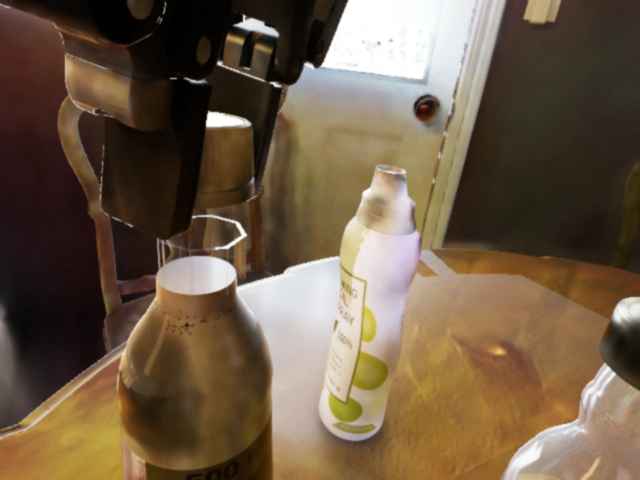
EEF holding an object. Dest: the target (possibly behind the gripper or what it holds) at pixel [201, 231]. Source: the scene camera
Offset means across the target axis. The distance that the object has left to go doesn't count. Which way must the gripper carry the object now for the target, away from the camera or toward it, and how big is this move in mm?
Away from the camera, 4 mm.
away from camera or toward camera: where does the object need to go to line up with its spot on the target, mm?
away from camera, 4 mm
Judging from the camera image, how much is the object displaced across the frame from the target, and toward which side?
1 mm toward the left
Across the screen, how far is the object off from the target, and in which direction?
1 mm to the left
